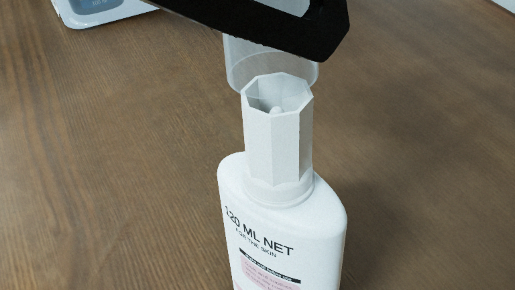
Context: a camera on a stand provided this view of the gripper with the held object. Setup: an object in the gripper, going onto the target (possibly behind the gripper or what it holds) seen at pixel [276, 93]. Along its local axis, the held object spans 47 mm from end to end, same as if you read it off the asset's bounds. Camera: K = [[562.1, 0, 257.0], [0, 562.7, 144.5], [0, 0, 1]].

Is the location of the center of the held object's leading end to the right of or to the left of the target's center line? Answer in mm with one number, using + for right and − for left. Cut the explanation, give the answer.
-1.2

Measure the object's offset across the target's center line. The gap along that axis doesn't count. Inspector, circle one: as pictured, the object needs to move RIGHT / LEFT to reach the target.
Right

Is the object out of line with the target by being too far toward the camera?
No

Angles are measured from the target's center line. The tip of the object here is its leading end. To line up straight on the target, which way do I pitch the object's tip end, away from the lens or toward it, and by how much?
Away from the lens, 4°
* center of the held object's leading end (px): [272, 73]
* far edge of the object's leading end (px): [272, 50]
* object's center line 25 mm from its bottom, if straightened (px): [270, 8]
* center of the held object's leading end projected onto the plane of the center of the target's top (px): [273, 92]
